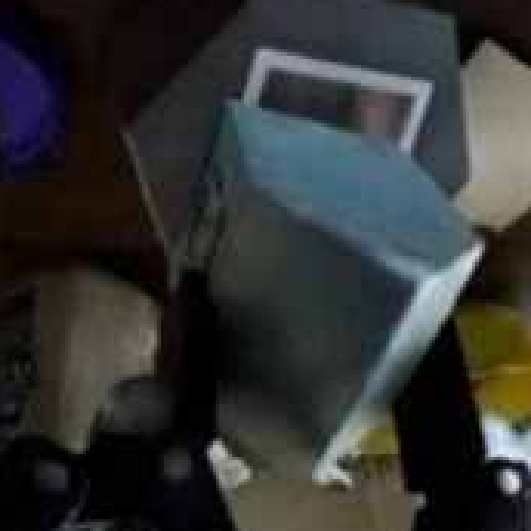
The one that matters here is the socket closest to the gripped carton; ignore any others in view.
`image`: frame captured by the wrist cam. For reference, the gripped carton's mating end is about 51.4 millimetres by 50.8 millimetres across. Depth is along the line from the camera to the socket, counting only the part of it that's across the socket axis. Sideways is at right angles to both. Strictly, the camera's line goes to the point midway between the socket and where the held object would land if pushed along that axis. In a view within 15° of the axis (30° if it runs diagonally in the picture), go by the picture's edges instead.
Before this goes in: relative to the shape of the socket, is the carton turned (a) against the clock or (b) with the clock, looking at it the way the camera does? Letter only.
b
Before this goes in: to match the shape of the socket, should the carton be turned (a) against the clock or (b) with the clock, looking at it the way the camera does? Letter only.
a
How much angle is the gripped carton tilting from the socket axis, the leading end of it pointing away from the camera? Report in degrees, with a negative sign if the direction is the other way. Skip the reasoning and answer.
8
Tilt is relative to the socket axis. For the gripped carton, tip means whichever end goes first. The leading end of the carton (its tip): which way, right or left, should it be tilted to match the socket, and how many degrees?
Left, 7°
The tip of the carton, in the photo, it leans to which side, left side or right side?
right
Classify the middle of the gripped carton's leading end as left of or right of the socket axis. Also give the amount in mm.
left, 16.1 mm
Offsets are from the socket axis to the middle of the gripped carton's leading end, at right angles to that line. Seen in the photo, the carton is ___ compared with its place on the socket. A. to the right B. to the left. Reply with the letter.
B
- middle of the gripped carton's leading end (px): (284, 206)
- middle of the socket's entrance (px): (320, 161)
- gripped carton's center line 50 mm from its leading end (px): (324, 315)
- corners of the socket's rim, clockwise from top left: (267, 66), (416, 95), (365, 240), (219, 228)
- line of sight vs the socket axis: 34°
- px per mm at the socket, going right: 3.3
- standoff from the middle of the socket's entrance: 21.4 mm
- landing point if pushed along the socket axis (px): (259, 172)
